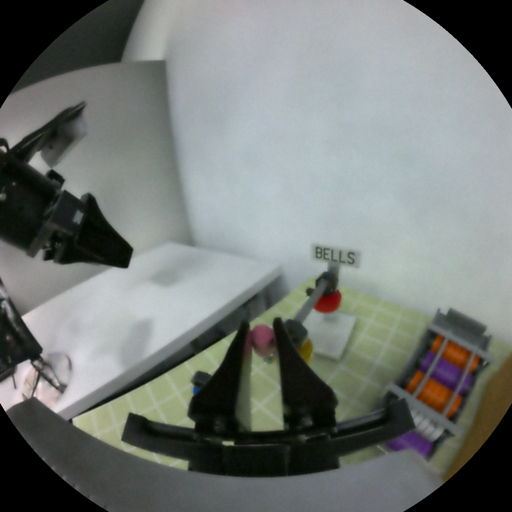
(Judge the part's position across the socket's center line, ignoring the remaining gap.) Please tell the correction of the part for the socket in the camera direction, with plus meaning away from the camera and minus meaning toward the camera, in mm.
+9.2 mm
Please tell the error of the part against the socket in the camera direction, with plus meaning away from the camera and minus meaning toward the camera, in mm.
-9.2 mm
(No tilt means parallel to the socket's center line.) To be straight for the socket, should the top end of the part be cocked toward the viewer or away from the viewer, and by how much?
Away from the viewer, 15°
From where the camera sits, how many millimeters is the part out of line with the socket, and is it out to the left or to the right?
5.0 mm, to the left
